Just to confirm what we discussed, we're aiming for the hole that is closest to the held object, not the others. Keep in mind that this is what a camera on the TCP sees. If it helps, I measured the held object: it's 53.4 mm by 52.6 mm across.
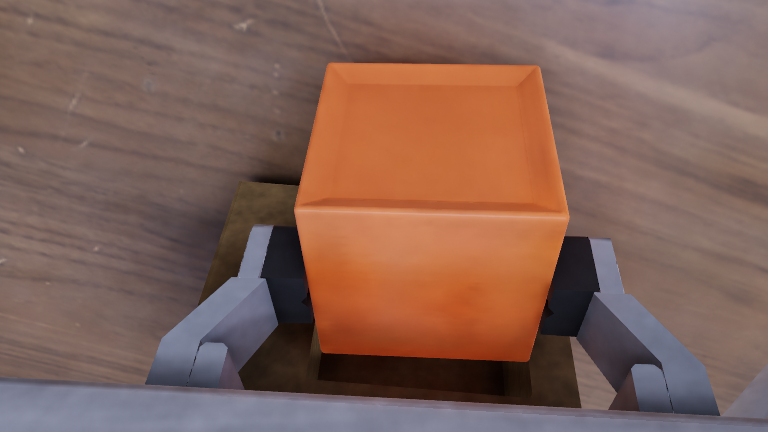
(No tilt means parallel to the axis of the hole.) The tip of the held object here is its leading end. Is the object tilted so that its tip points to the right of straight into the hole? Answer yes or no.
yes
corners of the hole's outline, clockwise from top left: (332, 216), (514, 231), (532, 398), (305, 378)
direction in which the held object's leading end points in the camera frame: [0.03, 0.69, 0.73]
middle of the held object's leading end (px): (425, 277)
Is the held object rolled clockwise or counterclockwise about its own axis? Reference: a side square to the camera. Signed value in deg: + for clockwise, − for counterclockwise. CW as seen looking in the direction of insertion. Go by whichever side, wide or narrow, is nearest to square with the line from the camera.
-1
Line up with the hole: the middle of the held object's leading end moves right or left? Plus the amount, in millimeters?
0.2 mm left
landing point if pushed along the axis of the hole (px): (423, 288)
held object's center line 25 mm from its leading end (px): (428, 217)
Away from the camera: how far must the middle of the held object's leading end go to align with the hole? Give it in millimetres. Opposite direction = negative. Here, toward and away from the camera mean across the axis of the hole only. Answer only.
-3.1
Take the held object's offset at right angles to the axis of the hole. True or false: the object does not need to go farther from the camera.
True
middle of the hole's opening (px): (421, 297)
